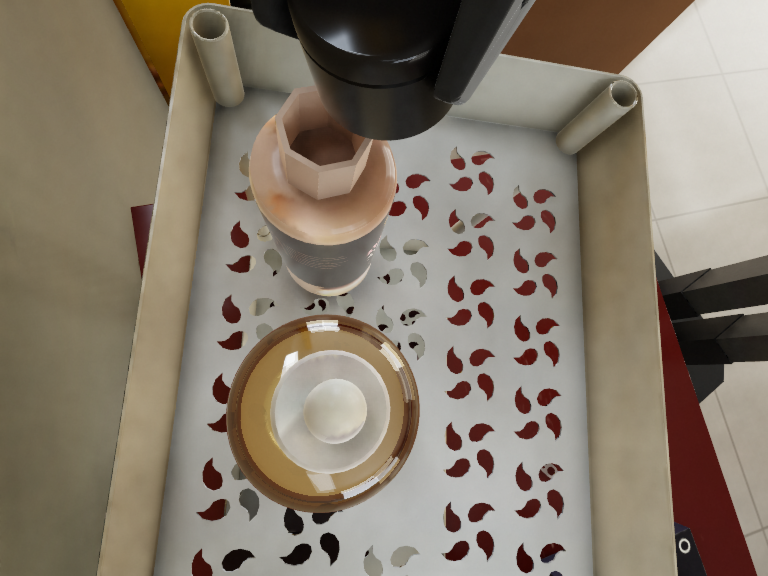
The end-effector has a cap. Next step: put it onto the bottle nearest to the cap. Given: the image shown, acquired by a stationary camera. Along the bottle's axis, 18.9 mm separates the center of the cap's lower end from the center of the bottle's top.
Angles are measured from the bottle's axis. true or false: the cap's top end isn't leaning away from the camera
true
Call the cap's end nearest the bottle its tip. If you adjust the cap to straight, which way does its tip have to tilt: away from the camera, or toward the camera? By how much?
Toward the camera, 1.6 degrees
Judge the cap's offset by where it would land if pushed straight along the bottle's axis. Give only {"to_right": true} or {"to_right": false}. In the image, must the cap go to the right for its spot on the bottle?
{"to_right": false}
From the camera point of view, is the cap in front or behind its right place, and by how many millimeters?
Behind, 1 mm
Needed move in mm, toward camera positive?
1 mm
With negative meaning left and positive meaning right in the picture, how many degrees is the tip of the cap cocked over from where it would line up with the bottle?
10.6°
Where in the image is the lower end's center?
(387, 74)
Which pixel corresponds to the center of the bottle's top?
(325, 126)
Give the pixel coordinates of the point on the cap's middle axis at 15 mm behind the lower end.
(386, 5)
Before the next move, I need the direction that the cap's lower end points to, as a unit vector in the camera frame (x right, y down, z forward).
[0.02, 0.19, 0.98]
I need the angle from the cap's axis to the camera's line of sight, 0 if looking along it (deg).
37.3 deg
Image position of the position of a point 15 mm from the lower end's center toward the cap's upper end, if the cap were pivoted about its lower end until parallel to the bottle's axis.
(405, 6)
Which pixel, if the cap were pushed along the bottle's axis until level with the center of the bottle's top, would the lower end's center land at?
(372, 130)
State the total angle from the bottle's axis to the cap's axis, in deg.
10.7 deg
